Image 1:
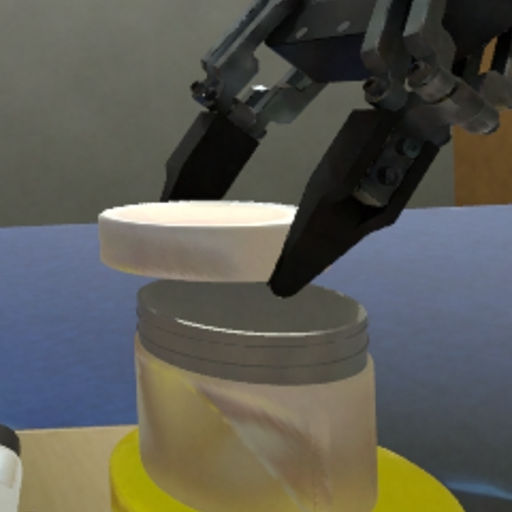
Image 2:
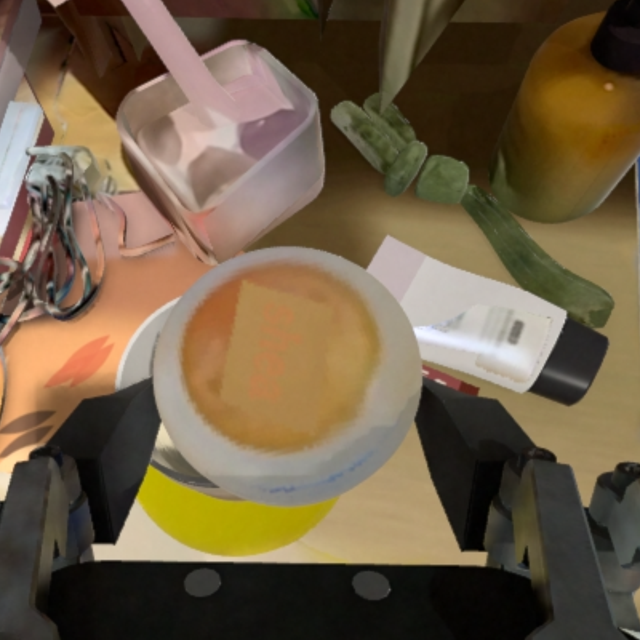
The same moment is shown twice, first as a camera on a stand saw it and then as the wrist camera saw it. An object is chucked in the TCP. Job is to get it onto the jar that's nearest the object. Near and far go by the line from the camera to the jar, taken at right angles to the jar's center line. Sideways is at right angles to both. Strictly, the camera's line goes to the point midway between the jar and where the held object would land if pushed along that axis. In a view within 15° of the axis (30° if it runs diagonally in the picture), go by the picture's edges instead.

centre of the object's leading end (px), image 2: [285, 382]
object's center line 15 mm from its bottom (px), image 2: [285, 365]
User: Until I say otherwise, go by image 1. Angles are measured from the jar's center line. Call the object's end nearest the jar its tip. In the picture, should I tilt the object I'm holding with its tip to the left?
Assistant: Yes
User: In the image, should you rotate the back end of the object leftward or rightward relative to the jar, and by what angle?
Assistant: Rightward, 2°
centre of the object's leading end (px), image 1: [209, 260]
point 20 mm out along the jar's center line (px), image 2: [197, 358]
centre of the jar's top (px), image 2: [213, 380]
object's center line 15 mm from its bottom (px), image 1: [206, 215]
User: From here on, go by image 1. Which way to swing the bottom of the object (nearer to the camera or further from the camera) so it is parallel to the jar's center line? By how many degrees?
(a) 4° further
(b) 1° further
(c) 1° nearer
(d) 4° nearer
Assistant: a
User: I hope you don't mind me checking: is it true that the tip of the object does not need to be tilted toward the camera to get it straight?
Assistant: Yes
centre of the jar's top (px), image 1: [244, 300]
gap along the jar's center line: 6.5 mm
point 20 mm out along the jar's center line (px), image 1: [242, 235]
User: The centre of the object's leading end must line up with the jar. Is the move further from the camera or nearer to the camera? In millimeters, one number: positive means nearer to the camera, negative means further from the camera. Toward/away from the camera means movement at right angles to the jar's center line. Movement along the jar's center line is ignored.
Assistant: 20.6
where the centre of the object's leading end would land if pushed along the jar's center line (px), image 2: [287, 388]
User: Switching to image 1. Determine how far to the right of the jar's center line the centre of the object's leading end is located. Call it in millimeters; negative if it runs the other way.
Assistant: -9.5
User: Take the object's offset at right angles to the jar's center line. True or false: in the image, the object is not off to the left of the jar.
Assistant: False
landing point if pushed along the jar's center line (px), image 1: [210, 280]
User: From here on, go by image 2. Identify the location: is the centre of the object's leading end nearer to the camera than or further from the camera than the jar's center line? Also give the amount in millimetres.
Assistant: nearer, 12.6 mm
